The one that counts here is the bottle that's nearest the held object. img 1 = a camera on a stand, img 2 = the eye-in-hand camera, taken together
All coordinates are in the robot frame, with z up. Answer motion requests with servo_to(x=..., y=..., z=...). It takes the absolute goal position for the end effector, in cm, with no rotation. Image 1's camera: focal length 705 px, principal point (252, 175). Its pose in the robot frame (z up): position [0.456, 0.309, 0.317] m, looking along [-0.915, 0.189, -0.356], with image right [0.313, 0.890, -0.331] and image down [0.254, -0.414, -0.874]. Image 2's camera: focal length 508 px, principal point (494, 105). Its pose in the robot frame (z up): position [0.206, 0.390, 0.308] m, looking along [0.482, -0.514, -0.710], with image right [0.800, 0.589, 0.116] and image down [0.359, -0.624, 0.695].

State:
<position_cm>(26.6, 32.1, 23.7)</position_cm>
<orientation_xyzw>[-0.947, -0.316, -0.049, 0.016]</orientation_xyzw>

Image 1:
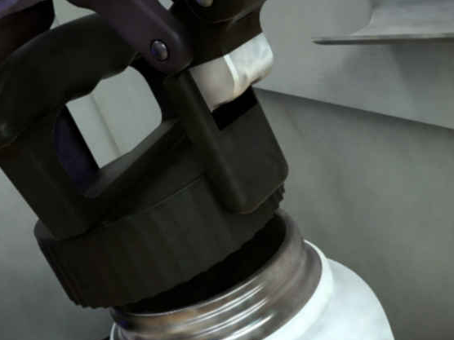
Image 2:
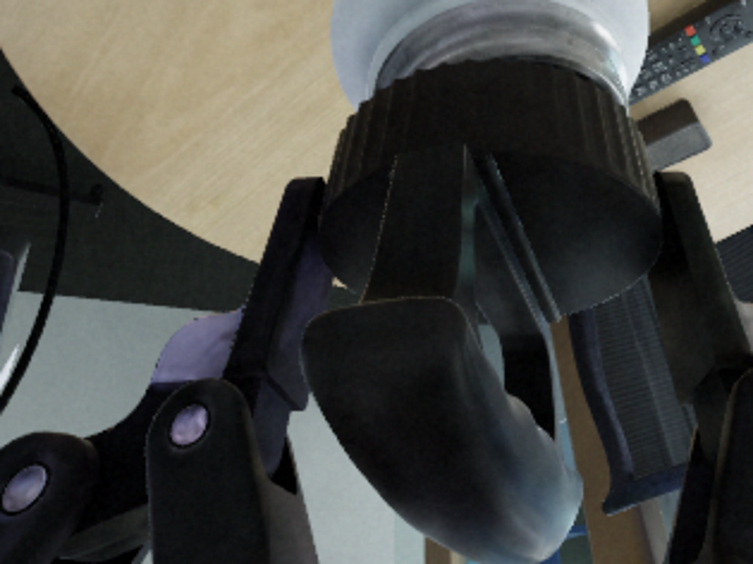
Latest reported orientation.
[-0.947, -0.316, -0.049, 0.016]

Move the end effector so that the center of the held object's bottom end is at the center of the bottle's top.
servo_to(x=27.0, y=32.4, z=23.1)
